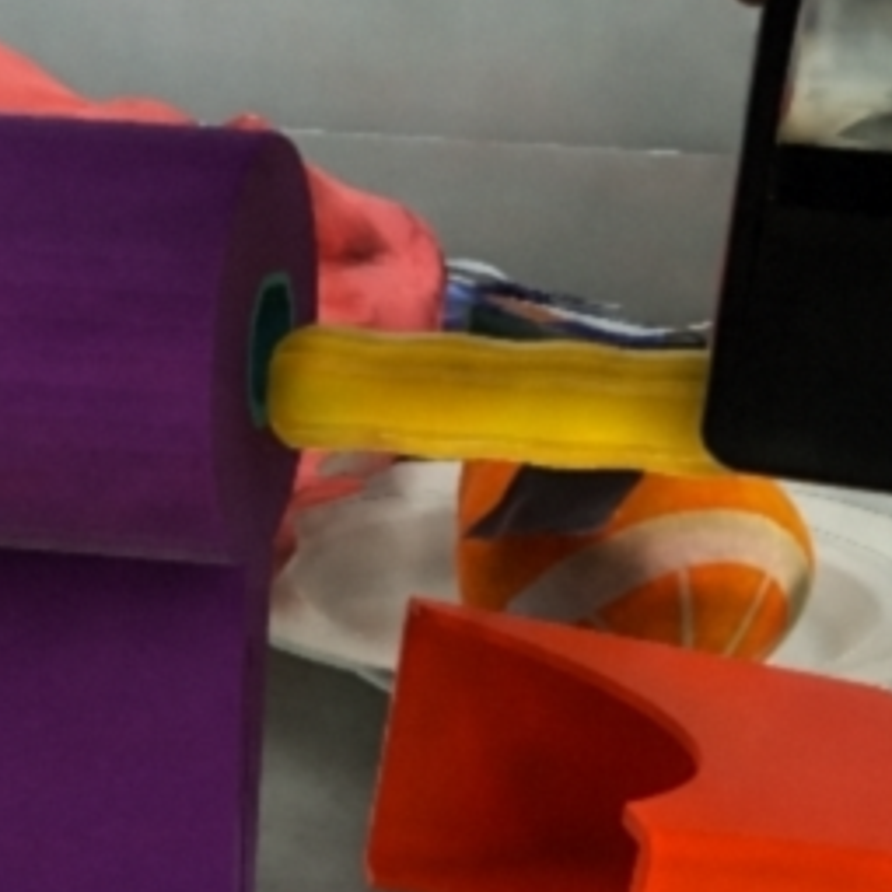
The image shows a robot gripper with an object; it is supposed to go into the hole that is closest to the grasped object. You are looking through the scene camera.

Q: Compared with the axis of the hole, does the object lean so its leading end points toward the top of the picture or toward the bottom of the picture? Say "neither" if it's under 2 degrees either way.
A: neither
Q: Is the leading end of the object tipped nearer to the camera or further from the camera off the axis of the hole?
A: further
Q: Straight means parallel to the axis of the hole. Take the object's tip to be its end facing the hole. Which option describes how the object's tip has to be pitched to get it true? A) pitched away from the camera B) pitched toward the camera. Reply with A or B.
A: B
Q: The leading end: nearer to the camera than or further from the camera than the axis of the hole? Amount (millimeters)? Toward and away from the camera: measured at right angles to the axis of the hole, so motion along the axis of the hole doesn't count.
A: nearer, 1.8 mm
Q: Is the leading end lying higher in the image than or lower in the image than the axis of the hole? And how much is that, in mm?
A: lower, 3.0 mm
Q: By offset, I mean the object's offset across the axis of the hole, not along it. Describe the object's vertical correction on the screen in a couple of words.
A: Move it up
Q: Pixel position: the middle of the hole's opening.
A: (272, 347)
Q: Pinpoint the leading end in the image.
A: (280, 382)
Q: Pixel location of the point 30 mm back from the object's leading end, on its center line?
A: (614, 406)
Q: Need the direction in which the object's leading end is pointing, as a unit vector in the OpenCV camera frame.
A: [-0.99, -0.07, 0.10]
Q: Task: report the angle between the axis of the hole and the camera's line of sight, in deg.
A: 76 degrees
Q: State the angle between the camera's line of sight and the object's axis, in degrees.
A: 74 degrees
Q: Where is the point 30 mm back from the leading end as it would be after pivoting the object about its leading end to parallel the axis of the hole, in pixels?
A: (614, 406)
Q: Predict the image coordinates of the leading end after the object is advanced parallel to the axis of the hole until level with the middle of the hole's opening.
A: (264, 380)
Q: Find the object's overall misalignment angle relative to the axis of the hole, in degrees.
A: 3 degrees
